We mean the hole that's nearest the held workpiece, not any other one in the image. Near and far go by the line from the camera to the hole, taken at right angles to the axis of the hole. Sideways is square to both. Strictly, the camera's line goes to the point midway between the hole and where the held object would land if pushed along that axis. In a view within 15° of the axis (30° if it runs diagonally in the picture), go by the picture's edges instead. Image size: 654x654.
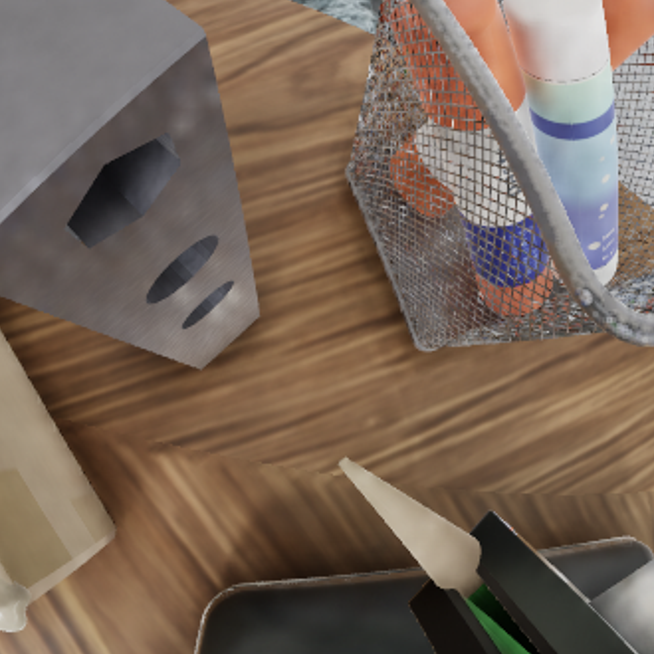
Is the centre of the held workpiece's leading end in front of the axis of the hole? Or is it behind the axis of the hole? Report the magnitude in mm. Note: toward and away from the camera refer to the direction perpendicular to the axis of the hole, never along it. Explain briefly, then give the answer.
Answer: Leading end at (341, 460), hole at (182, 270)
Gap along the axis ≈ 33.4 mm
Pushed straight in, it lands at (174, 275)
Its miss has a component of 1.6 px toward the viewer
Scale that way ≈ 1.87 px/mm
Offset = 1.6 / 1.87 = 0.9 mm
Answer: in front, 0.9 mm

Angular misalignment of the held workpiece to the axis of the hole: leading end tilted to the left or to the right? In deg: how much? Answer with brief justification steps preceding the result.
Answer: Leading end at (341, 460)
20 mm back along its center line: (448, 554)
If it were straight, that would be at (431, 566)
The difference has a component of 20.6 px to the right
At about 7.56 px/mm, that's 20.6 / 7.56 = 2.7 mm
Its tail end leans asin(2.7 / 20) = 8° that way, so its leading end points to the left
Answer: left, 8 degrees
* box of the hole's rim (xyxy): [146, 234, 218, 304]
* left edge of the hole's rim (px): (147, 303)
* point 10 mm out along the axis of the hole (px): (232, 323)
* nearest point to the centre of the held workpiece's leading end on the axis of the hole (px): (348, 453)
